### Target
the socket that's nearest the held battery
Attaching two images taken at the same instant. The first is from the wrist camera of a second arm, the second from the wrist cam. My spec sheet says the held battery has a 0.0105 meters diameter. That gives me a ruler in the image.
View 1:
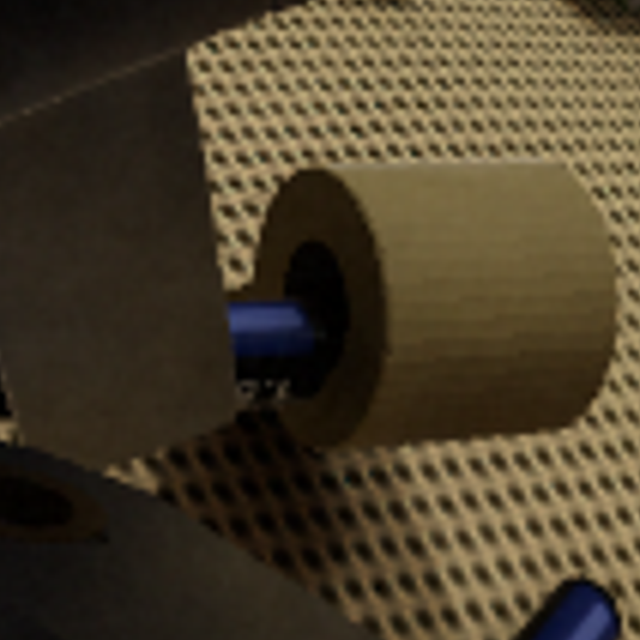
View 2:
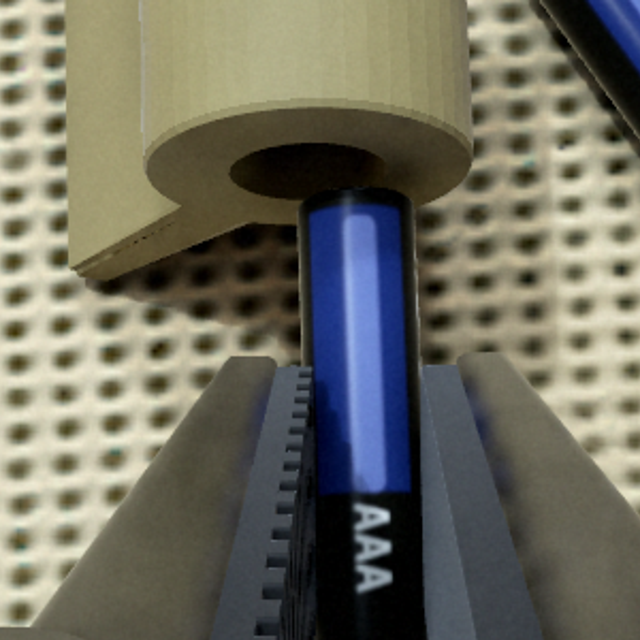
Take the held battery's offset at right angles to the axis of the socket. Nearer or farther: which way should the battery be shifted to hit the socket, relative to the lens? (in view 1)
Farther

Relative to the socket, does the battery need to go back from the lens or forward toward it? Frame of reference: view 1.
Back from the lens, 1.4 mm.

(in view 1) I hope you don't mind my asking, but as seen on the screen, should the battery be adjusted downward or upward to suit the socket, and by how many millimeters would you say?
Upward, 4.3 mm
